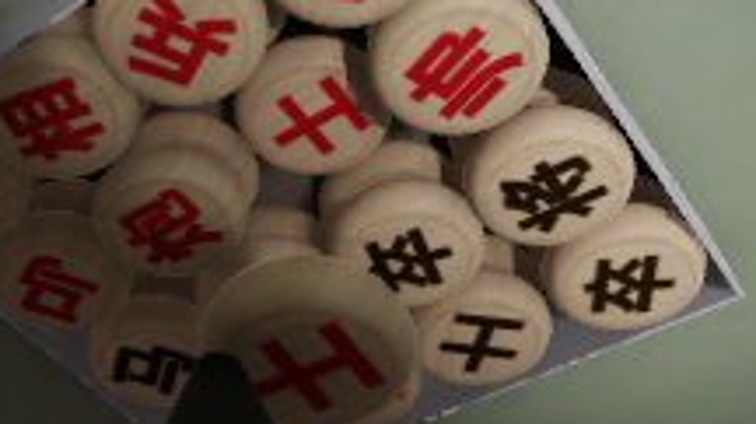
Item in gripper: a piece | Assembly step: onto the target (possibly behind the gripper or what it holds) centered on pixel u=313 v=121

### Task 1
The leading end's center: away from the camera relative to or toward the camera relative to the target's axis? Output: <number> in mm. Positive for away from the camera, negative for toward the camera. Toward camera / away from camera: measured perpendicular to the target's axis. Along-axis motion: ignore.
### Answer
1.5
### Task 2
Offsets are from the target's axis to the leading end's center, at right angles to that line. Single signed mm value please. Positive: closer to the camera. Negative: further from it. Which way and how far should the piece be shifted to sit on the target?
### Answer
1.5
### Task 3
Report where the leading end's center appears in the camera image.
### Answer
(306, 318)
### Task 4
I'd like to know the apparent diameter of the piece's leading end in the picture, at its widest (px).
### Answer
196 px
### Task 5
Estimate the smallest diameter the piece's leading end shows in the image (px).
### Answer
134 px
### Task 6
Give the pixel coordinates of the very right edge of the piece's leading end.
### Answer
(406, 318)
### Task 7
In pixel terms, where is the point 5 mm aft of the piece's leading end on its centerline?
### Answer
(306, 350)
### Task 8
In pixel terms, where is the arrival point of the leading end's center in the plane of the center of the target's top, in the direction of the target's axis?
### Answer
(298, 128)
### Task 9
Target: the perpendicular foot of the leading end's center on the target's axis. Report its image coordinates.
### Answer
(325, 310)
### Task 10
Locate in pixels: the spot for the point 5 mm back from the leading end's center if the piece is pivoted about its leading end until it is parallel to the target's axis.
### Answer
(307, 351)
